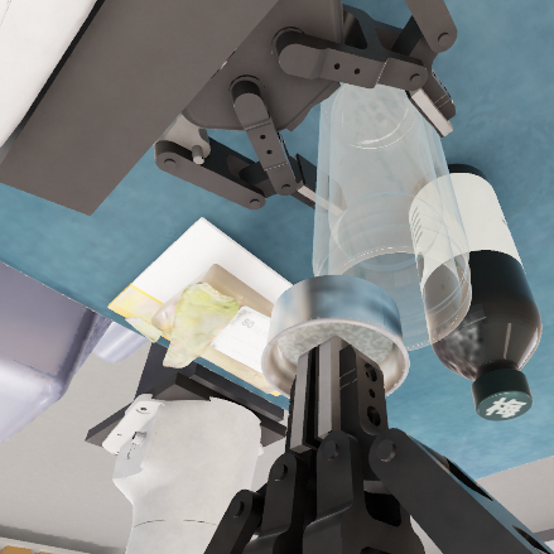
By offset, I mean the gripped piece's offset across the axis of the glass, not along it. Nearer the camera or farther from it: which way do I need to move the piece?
Farther from it.
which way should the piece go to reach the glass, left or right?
right
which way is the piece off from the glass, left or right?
left
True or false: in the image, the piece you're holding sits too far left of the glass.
True
